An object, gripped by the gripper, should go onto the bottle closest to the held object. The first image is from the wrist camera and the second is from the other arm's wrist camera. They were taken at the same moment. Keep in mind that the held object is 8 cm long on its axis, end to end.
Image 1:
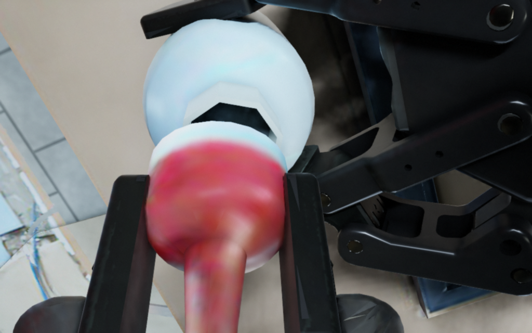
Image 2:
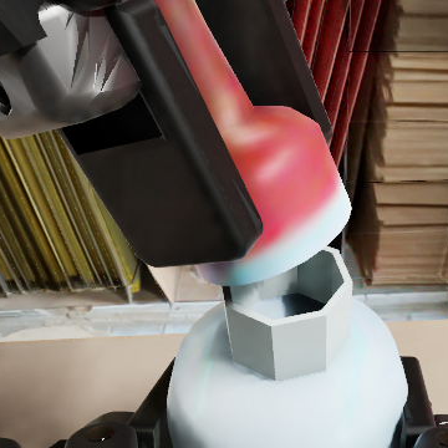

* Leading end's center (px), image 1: (219,171)
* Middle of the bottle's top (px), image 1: (230,147)
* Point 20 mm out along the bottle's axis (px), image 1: (230,183)
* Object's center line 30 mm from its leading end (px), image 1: (214,288)
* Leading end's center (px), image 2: (275,233)
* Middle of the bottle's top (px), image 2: (285,275)
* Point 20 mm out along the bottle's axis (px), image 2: (279,189)
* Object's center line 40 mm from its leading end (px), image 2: (173,23)
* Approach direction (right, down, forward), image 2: [-0.05, 0.79, 0.61]
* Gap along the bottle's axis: 8 mm
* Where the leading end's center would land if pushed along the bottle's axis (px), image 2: (277,264)
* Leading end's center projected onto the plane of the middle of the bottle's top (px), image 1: (219,158)
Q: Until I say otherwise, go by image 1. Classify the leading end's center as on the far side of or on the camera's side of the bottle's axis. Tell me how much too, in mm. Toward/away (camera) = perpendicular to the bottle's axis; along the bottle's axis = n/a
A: Far side, 3 mm
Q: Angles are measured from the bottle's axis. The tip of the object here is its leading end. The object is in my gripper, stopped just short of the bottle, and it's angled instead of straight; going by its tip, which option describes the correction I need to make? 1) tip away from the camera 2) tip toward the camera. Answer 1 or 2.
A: 1
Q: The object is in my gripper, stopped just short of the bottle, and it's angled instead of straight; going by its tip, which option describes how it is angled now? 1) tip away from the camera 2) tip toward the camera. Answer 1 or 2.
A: 2
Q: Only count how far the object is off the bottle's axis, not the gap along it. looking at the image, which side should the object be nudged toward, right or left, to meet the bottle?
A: right
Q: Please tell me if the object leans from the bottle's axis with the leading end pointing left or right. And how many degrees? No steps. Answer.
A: Right, 1°
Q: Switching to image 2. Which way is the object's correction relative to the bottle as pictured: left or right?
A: Right
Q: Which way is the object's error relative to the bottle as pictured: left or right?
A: Left
